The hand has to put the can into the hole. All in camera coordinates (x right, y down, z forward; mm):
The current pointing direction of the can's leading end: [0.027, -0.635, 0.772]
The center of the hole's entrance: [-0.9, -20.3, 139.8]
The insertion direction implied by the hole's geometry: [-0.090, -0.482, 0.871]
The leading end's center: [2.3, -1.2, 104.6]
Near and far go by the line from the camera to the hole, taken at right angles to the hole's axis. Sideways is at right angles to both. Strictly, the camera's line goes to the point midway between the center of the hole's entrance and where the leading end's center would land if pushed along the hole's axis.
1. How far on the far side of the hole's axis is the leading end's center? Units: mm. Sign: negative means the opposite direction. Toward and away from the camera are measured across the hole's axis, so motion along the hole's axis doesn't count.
-0.4
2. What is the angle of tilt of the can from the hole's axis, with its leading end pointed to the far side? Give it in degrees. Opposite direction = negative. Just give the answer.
-9
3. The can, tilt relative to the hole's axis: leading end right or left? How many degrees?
9 deg right
